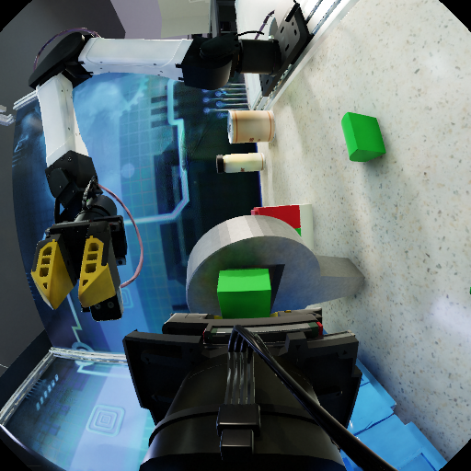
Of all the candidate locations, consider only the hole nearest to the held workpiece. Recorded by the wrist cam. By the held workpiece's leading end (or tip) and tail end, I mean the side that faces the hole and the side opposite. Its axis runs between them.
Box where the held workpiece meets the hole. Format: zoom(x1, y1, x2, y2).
zoom(170, 250, 310, 390)
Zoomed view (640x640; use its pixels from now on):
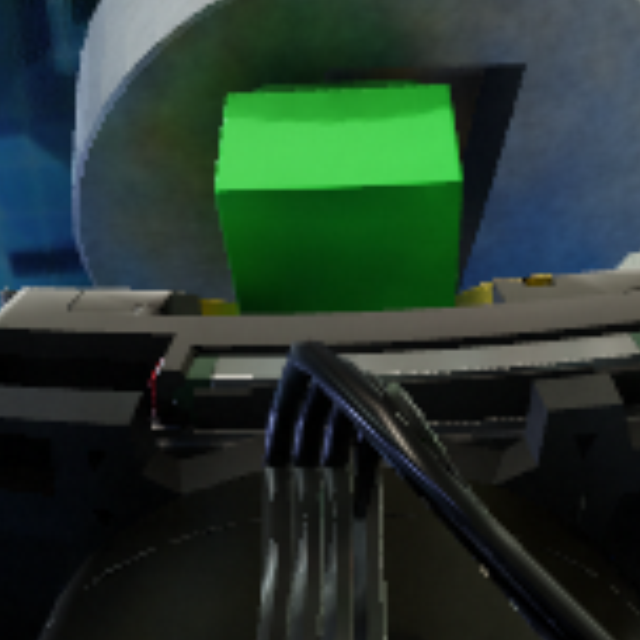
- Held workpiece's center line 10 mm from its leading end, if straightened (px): (357, 257)
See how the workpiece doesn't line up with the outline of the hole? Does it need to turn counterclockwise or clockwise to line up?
clockwise
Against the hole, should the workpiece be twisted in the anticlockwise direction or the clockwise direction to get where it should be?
clockwise
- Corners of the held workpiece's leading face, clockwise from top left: (247, 84), (428, 76), (424, 311), (282, 316)
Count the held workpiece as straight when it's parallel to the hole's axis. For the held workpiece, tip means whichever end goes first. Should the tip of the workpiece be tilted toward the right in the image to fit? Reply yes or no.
no
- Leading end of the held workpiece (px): (346, 213)
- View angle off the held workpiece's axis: 48°
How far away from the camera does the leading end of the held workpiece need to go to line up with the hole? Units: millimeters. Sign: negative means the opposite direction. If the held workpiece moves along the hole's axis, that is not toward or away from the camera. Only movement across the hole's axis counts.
6.9
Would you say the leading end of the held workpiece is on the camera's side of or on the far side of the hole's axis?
Camera's side
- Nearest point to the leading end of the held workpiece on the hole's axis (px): (400, 225)
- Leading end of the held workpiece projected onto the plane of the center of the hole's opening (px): (343, 200)
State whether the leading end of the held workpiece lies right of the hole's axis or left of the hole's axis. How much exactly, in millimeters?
8.2 mm left
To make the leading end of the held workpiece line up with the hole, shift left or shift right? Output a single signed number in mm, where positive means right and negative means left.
8.2
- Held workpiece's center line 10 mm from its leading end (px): (347, 259)
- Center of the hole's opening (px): (397, 213)
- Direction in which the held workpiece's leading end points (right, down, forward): [0.02, -0.53, 0.85]
